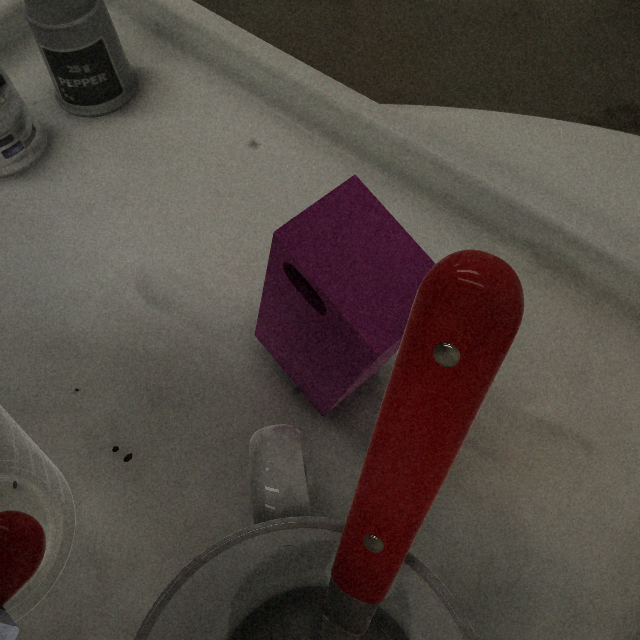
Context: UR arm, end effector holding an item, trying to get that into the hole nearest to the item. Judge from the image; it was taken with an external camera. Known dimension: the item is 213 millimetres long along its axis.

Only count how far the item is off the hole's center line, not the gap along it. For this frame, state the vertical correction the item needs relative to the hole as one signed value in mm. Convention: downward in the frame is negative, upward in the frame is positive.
+5 mm

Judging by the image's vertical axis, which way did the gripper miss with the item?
Down

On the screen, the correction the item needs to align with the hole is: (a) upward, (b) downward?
(a) upward

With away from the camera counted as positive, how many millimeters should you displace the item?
1 mm

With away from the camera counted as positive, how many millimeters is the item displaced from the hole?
-1 mm

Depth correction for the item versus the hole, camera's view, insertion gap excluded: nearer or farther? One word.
farther

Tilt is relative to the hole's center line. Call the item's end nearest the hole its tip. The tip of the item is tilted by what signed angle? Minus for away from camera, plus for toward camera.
-5°

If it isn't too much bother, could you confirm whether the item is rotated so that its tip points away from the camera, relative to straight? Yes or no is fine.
Yes

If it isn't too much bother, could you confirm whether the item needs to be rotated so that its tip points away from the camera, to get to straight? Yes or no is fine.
No

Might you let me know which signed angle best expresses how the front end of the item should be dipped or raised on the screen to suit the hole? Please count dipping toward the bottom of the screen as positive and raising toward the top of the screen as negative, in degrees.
+8°

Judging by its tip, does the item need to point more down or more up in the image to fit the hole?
down

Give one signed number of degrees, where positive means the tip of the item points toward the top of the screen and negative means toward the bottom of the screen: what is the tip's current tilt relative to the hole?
8
